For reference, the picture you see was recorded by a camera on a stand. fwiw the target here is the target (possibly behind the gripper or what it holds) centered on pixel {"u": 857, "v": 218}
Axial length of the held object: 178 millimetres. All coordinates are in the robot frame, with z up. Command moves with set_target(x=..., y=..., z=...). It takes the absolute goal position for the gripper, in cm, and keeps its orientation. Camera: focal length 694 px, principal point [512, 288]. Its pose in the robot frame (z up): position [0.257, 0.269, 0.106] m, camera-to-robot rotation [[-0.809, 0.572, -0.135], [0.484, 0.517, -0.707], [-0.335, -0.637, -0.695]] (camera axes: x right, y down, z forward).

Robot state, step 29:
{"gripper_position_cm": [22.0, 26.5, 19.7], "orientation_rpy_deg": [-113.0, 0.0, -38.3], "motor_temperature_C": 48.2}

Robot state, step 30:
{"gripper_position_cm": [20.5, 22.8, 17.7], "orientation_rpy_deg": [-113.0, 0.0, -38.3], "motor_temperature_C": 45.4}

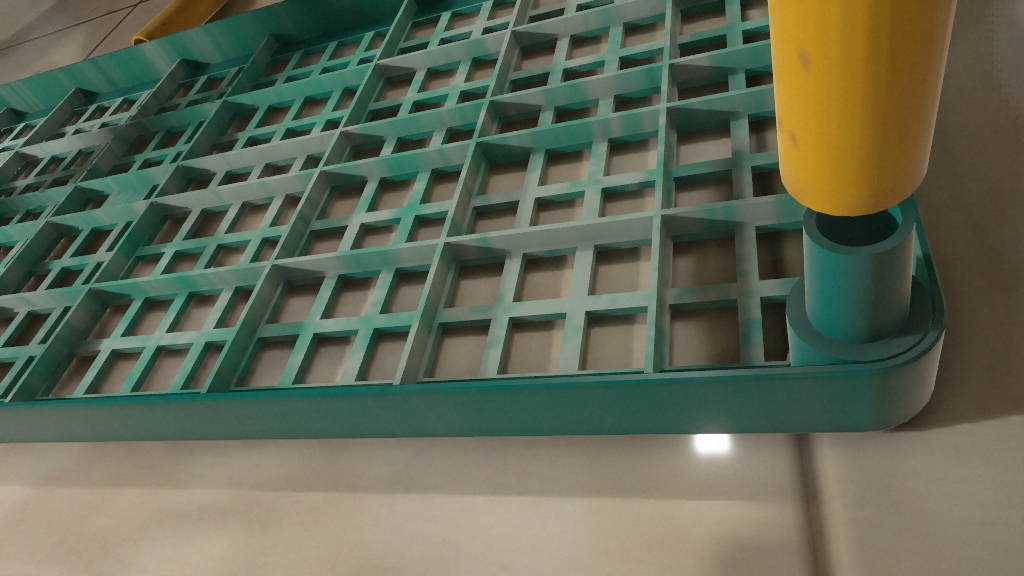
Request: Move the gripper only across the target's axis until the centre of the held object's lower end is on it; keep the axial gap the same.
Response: set_target(x=20.6, y=23.0, z=17.7)

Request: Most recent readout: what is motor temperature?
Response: 45.4 C

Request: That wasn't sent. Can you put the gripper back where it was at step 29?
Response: set_target(x=22.0, y=26.5, z=19.7)
